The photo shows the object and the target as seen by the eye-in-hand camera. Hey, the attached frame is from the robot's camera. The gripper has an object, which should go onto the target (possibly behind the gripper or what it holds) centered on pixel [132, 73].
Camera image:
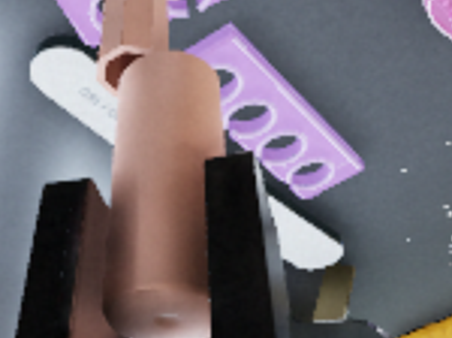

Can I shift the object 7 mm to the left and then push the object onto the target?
Yes. It's already straight, so go ahead.
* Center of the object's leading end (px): [169, 89]
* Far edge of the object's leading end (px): [168, 125]
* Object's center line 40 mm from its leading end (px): [168, 277]
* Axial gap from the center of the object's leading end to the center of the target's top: 4 mm
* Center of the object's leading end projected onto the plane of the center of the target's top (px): [169, 74]
